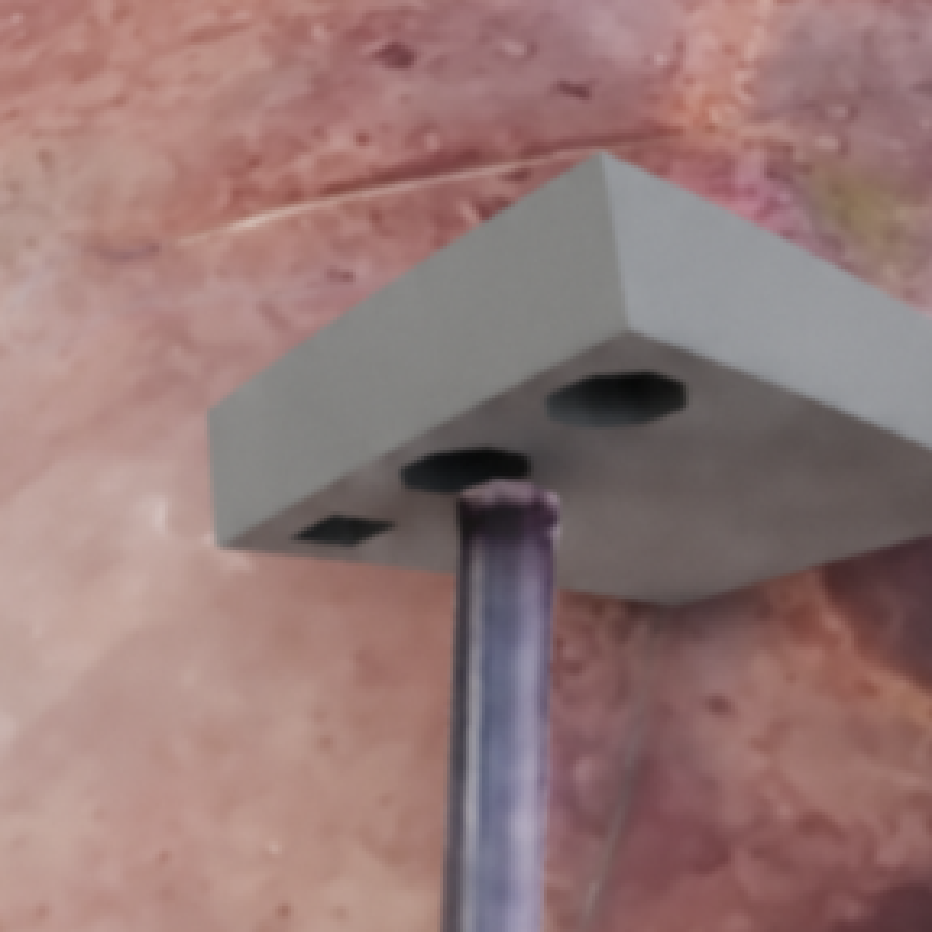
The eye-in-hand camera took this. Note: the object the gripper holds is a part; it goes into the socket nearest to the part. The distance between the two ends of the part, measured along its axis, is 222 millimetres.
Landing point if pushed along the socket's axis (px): (506, 469)
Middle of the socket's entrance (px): (465, 471)
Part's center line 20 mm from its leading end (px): (502, 649)
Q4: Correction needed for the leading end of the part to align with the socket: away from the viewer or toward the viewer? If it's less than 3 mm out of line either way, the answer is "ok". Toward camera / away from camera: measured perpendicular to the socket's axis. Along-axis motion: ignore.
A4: ok
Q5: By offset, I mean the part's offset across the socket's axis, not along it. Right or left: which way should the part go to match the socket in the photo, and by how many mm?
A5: Left, 5.1 mm
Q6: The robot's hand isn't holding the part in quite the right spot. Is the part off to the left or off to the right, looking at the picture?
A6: It's off to the right.
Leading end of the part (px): (509, 491)
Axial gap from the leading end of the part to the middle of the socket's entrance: 2.9 mm
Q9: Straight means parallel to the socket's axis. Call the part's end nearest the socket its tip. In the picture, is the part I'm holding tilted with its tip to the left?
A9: No
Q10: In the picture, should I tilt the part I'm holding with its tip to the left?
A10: Yes
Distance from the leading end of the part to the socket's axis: 5.1 mm
